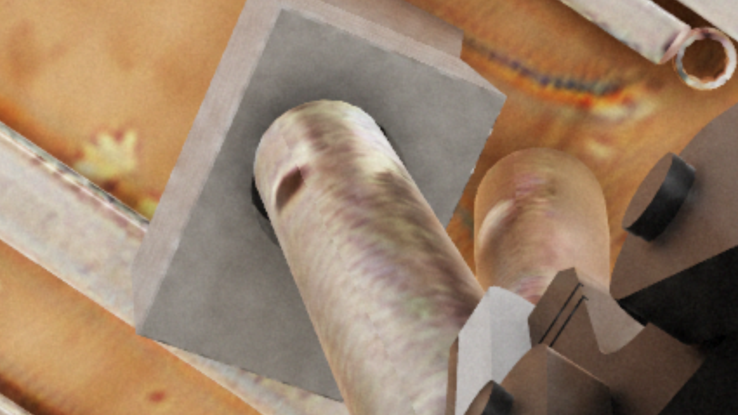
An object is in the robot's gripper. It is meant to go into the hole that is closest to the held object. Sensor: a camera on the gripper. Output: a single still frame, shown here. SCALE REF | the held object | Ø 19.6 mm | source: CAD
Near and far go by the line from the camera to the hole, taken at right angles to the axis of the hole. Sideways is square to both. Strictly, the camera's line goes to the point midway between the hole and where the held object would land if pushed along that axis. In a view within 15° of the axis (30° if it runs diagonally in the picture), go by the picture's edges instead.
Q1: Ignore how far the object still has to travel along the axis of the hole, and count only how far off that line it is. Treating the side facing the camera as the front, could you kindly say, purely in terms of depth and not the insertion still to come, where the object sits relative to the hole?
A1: In front of it
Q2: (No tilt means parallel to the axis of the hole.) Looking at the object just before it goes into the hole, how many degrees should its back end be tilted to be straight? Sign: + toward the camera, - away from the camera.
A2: +6°
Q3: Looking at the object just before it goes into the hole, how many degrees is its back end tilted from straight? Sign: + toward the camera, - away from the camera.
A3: -6°
